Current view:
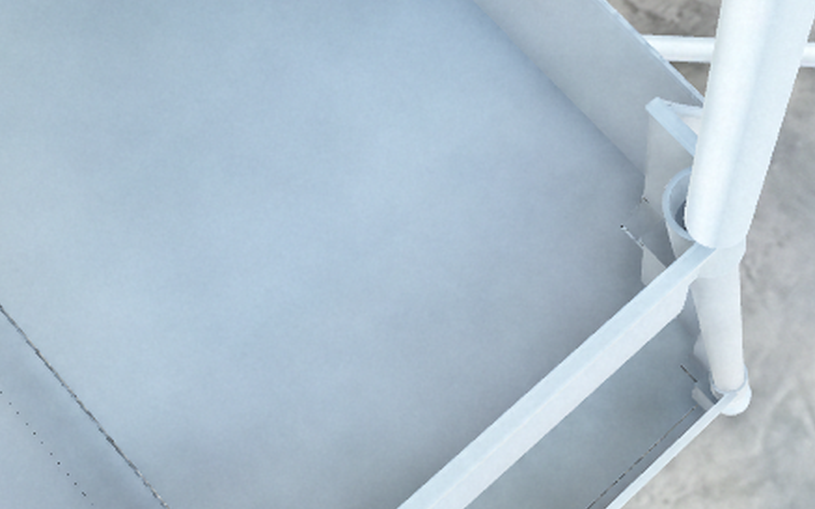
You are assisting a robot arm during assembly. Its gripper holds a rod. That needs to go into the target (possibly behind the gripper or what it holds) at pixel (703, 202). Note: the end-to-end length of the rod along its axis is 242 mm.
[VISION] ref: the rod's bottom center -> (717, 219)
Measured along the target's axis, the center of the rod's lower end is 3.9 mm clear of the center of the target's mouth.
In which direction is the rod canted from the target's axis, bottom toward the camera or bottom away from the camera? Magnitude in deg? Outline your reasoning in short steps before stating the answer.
Bottom at (717, 219)
50 mm back along its center line: (750, 81)
If it were straight, that would be at (707, 127)
The difference has a component of 45.0 px away from the camera
At about 5.48 px/mm, that's 45.0 / 5.48 = 8.2 mm
Its tail end leans asin(8.2 / 50) = 9° that way, so its bottom points toward the camera
=> toward, 9 deg

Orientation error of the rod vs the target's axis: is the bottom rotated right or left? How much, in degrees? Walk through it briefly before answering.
Bottom at (717, 219)
50 mm back along its center line: (750, 81)
If it were straight, that would be at (707, 127)
The difference has a component of 49.7 px right
At about 5.95 px/mm, that's 49.7 / 5.95 = 8.4 mm
Its tail end leans asin(8.4 / 50) = 10° that way, so its bottom points left
=> left, 10 deg

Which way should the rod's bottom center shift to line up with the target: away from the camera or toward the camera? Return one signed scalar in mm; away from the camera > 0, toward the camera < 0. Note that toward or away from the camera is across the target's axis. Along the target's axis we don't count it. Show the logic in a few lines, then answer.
Bottom at (717, 219), target at (703, 202)
Gap along the axis ≈ 3.9 mm
Pushed straight in, it lands at (717, 225)
Its miss has a component of 24.2 px toward the camera
Scale that way ≈ 4.32 px/mm
Offset = 24.2 / 4.32 = 5.6 mm
=> 5.6
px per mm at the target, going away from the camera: 4.3
